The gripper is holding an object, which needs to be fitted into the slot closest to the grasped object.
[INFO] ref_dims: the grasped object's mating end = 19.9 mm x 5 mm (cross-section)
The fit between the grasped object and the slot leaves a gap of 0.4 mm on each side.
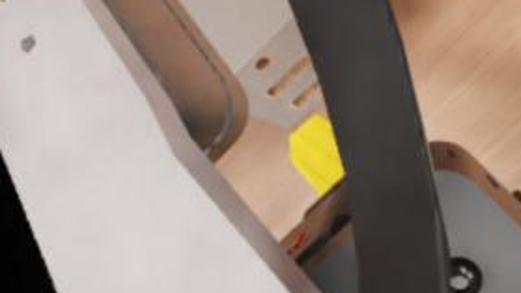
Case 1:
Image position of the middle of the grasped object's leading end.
x=304, y=125
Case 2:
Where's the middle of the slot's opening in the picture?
x=289, y=76
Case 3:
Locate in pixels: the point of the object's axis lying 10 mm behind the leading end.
x=318, y=147
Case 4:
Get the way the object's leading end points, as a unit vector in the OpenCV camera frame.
[-0.48, -0.67, 0.57]
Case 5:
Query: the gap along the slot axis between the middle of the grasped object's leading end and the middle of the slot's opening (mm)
21.2
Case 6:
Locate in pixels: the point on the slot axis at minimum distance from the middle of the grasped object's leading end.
x=313, y=120
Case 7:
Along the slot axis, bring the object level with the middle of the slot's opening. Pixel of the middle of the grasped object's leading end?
x=280, y=81
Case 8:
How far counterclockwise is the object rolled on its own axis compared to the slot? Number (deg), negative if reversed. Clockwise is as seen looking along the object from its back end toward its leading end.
-9
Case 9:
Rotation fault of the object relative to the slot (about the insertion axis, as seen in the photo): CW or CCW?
CW
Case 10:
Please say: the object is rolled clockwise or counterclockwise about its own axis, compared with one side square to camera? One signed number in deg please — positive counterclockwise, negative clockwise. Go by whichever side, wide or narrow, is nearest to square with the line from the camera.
12
